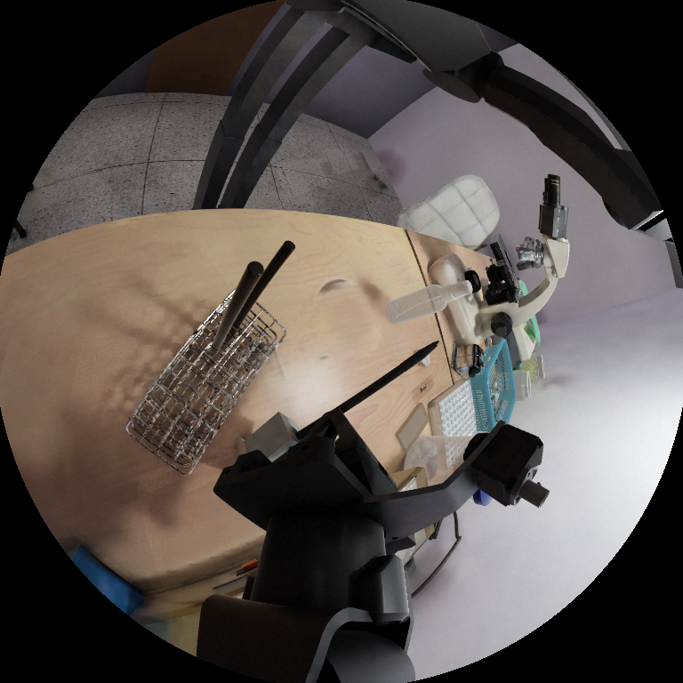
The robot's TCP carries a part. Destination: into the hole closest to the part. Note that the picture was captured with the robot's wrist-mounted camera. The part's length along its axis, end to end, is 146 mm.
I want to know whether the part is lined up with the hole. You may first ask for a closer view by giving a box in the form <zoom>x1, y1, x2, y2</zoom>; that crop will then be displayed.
<zoom>250, 400, 350, 500</zoom>
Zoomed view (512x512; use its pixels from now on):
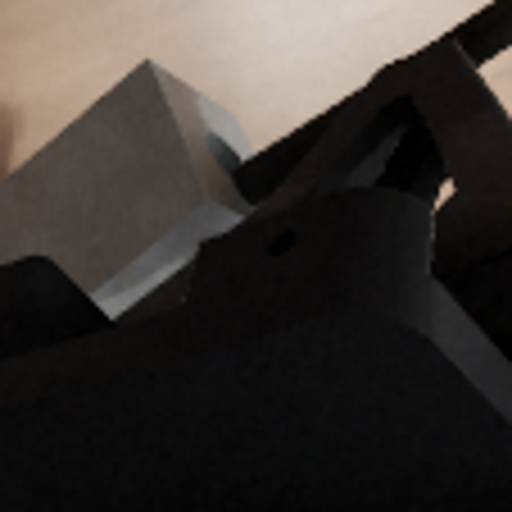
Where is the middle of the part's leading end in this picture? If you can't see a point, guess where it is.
(242, 189)
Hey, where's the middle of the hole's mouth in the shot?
(228, 158)
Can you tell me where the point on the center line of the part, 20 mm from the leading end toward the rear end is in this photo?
(342, 128)
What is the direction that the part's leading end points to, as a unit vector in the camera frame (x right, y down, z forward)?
[-0.83, 0.55, -0.06]
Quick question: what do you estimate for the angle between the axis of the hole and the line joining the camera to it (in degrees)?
72 deg
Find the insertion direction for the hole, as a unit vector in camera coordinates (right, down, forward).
[-0.75, 0.65, -0.07]
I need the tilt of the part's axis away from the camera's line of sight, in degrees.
72 deg
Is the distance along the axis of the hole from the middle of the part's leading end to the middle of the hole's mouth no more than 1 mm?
yes
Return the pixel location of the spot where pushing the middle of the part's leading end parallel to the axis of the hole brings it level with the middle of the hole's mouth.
(238, 192)
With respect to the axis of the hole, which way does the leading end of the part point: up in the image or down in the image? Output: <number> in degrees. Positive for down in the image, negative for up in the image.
-8
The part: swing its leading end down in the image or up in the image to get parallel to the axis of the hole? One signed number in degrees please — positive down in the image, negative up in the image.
8
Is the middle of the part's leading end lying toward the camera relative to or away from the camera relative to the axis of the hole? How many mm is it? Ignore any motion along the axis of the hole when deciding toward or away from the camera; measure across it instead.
Hard to tell from this view: probably between 12.0 mm toward and 1.0 mm toward. A closer look or another angle would help.
